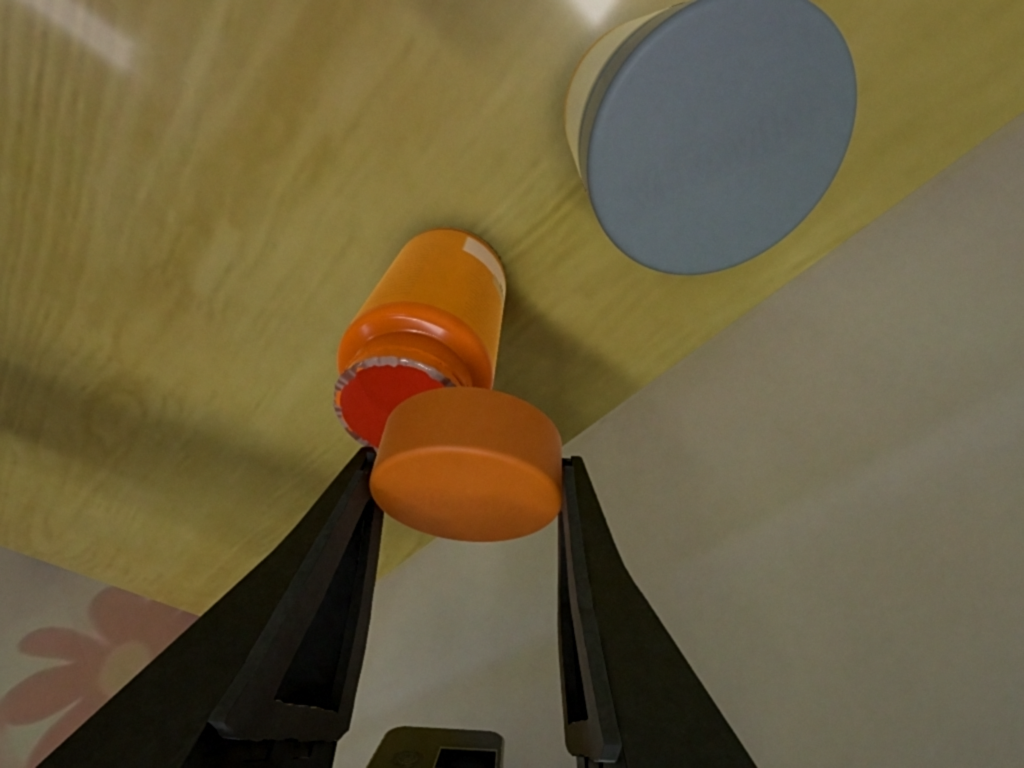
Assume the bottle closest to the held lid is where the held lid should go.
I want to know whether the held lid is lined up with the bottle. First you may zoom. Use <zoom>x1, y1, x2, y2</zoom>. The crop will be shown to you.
<zoom>240, 200, 760, 720</zoom>
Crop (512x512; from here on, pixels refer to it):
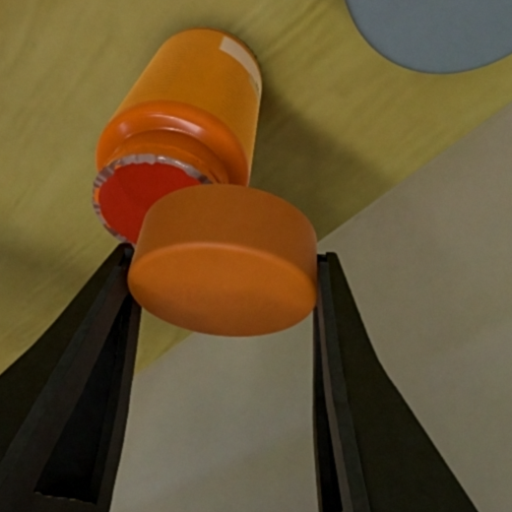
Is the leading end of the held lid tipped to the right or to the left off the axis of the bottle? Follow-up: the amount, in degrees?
2 degrees left
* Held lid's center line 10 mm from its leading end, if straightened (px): (225, 266)
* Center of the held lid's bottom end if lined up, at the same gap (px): (151, 228)
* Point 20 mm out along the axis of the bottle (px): (139, 260)
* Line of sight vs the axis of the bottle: 44 degrees
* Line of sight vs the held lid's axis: 56 degrees
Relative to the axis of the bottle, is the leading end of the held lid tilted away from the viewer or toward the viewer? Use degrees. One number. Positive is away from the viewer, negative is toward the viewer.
-10
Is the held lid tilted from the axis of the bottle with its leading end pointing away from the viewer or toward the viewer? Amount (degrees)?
10 degrees toward
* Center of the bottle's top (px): (158, 211)
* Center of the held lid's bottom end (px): (230, 240)
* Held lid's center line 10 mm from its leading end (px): (225, 270)
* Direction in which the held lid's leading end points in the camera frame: [0.06, -0.73, 0.68]
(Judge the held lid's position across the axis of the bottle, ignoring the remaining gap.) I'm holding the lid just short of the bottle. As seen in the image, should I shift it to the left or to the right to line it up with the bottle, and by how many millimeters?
To the left, 22.7 mm
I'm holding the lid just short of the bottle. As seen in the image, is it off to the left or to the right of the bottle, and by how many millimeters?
To the right, 22.7 mm
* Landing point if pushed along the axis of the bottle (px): (233, 223)
